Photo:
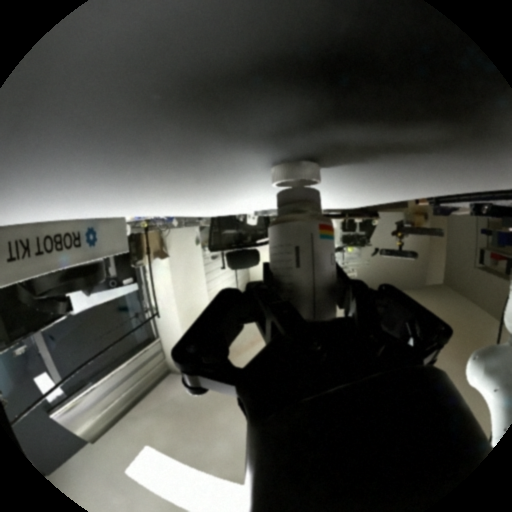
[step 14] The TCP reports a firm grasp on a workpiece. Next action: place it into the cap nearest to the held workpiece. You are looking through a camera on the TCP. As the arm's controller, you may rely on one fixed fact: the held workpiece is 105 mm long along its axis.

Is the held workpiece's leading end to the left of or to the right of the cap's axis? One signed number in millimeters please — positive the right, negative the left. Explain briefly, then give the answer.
Leading end at (298, 194), cap at (296, 183)
Gap along the axis ≈ 9.3 mm
Pushed straight in, it lands at (297, 183)
Its miss has a component of 0.9 px to the right
Scale that way ≈ 1.24 px/mm
Offset = 0.9 / 1.24 = 0.7 mm
=> 0.7
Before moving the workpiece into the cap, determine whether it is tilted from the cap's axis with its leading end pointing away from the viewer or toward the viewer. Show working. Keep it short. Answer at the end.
If it were straight, the workpiece would be seen about 83° from end-on
It's seen about 71° from end-on
Its tail end leans 83 - 71 = 12° toward the viewer, so its leading end points away from the viewer
=> Away
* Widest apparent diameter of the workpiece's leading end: 44 px
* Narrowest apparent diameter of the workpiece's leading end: 14 px
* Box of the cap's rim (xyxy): [275, 179, 318, 187]
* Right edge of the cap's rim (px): (318, 182)
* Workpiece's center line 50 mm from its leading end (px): (302, 258)
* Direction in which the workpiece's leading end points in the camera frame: [-0.03, -1.00, 0.06]
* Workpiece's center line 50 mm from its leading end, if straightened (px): (301, 257)
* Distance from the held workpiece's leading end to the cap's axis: 3.1 mm
